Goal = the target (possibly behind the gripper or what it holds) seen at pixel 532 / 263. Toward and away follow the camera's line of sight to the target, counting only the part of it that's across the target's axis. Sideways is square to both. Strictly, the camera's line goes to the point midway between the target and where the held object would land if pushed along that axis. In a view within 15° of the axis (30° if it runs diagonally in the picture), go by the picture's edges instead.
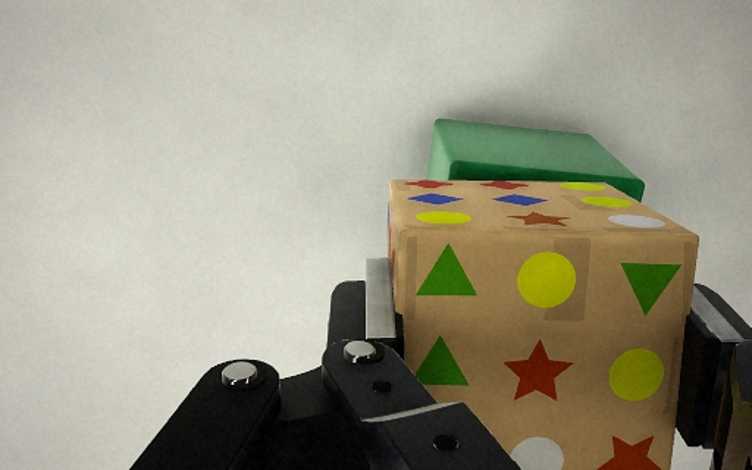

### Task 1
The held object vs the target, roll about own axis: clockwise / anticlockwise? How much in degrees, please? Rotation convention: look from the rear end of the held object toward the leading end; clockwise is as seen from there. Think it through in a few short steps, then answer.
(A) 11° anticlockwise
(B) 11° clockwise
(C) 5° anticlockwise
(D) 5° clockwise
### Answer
Across its leading end, its midline runs from (386, 282) to (596, 286)
Matched to the target, that would run from (386, 273) to (594, 294)
So it's rolled about 5° anticlockwise
=> C
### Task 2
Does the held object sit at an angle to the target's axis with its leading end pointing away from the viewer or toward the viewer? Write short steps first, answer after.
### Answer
Leading end at (491, 284)
50 mm back along its center line: (535, 364)
If it were straight, that would be at (533, 398)
The difference has a component of 28.5 px toward the viewer
At about 4.44 px/mm, that's 28.5 / 4.44 = 6.4 mm
Its rear end leans asin(6.4 / 50) = 7° that way, so its leading end points away from the viewer
=> Away
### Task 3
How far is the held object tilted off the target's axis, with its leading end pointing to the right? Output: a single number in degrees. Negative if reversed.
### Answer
-3
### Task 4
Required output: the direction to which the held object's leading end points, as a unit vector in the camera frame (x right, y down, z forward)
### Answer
[-0.02, -0.24, 0.97]
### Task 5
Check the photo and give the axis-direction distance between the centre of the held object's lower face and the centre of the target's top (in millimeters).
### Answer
6.8 mm
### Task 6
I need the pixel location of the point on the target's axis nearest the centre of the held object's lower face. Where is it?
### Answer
(537, 274)
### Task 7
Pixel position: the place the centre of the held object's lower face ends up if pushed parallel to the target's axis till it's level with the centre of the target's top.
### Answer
(487, 273)
